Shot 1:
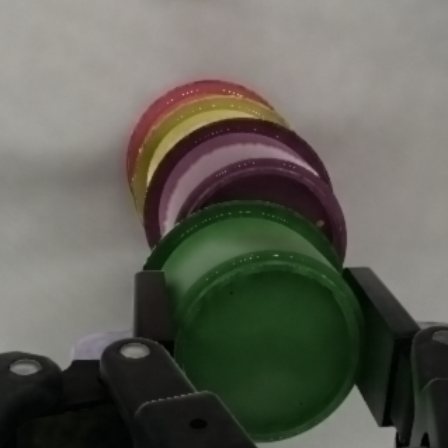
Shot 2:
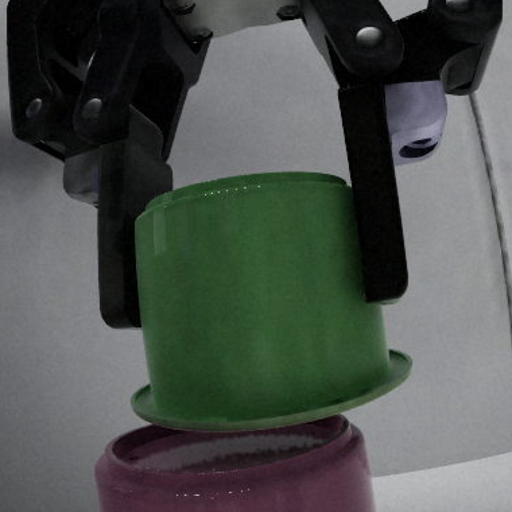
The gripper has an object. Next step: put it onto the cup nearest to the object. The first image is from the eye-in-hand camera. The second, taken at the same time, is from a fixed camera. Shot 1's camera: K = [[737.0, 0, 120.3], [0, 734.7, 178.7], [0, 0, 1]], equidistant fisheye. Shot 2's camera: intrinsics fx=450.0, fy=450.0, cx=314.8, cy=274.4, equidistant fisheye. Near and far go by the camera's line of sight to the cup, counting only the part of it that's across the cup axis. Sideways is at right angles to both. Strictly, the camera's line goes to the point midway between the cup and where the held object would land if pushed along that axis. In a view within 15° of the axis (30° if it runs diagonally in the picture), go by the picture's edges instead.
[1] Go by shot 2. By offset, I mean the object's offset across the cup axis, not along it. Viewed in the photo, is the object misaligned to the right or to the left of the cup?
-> Right
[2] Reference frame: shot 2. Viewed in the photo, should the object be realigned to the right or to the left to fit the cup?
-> Left
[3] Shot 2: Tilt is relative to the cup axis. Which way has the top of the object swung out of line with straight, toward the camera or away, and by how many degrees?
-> Toward the camera, 5°
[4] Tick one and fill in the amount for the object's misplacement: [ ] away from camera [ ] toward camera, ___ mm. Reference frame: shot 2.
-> Away from camera, 10.5 mm
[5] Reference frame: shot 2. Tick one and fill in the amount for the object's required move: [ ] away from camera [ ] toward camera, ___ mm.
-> Toward camera, 10.5 mm
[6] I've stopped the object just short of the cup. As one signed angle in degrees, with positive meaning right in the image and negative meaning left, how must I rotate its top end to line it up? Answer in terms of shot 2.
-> 2°
